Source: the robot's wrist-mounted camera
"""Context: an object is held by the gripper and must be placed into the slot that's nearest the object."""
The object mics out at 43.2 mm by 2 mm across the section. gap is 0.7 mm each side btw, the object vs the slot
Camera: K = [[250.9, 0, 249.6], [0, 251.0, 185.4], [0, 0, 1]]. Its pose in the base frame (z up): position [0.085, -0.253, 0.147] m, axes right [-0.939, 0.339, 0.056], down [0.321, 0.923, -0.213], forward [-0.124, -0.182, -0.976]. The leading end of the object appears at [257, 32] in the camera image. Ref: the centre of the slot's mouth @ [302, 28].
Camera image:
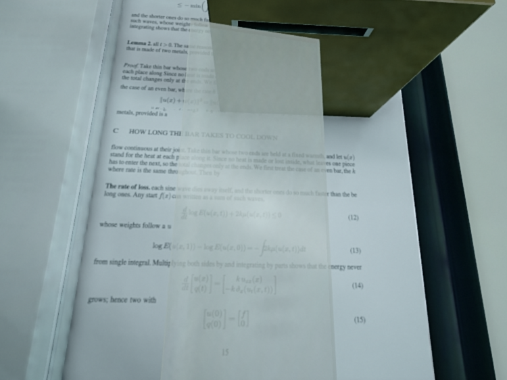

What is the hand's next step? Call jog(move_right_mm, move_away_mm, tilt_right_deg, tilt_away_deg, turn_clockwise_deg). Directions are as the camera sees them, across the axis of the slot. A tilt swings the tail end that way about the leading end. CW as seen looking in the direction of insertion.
jog(15.3, 3.8, 0, 1, -6)
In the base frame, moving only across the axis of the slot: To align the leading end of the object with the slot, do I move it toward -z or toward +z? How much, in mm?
-z, 0.9 mm
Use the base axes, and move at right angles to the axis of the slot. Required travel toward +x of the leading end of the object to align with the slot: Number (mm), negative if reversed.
-14.7
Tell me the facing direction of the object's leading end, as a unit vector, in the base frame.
[-0.36, -0.93, -0.01]
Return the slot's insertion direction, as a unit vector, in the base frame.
[-0.35, -0.94, 0.00]
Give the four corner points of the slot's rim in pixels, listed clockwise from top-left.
[237, 20], [367, 28], [363, 36], [237, 29]
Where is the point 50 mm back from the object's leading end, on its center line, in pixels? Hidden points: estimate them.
[255, 177]
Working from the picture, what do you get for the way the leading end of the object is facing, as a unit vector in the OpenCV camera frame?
[0.02, -0.98, 0.22]
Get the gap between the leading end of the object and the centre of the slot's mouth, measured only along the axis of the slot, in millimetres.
3.3 mm
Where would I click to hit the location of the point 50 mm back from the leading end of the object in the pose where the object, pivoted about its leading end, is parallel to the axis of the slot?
[256, 177]
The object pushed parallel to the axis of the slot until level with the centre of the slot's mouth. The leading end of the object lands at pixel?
[257, 23]
